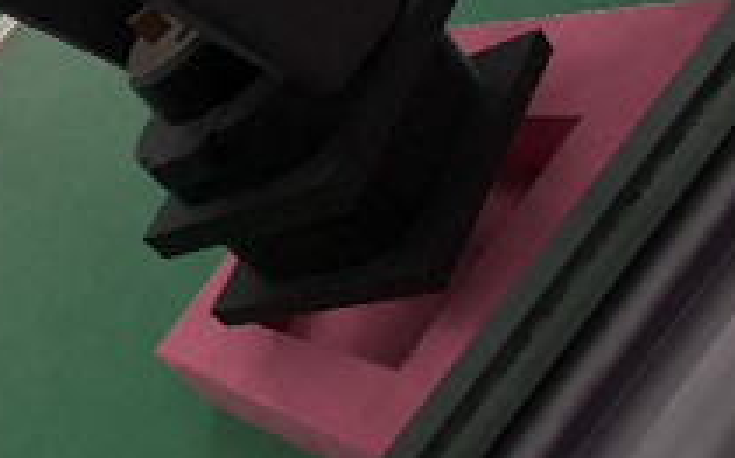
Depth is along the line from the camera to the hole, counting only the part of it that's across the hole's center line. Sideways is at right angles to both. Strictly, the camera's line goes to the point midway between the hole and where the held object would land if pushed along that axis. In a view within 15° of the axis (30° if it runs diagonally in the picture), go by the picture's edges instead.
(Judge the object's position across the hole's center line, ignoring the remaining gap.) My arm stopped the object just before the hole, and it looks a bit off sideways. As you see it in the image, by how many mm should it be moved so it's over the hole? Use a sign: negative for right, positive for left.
+1.7 mm

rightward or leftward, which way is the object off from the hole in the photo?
rightward

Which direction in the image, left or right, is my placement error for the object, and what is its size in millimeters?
Right, 1.7 mm

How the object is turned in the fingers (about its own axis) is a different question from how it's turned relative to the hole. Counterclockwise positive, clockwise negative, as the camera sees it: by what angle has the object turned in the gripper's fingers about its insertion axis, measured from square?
17.9°

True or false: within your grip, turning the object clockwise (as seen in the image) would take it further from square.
False

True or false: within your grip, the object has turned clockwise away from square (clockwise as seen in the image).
False

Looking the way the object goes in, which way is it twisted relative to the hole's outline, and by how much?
Counterclockwise, 17.0°

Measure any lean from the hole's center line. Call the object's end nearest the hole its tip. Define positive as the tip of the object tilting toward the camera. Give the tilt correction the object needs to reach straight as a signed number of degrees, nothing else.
-1.9

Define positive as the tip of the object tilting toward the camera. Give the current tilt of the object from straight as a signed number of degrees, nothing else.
1.9

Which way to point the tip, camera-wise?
Away from the camera.

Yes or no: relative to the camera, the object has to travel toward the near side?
No

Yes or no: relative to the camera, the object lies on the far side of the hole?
No
